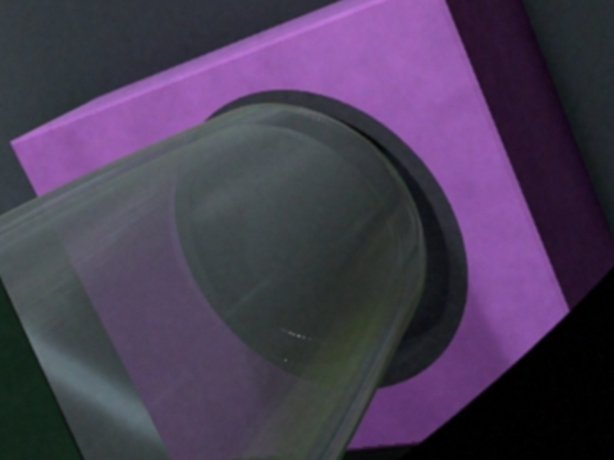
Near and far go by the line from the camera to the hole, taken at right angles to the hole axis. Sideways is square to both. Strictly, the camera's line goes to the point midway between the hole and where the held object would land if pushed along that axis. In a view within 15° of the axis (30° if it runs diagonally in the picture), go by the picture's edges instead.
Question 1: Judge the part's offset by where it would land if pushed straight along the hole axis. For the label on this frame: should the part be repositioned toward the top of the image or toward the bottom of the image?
Bottom
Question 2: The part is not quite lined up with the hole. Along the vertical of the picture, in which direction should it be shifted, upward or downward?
Downward
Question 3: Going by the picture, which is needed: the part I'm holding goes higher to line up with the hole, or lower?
lower
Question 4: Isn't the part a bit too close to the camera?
Yes
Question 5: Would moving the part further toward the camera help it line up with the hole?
No
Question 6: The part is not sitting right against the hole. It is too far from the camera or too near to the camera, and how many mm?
Too near to the camera, by 4.2 mm.
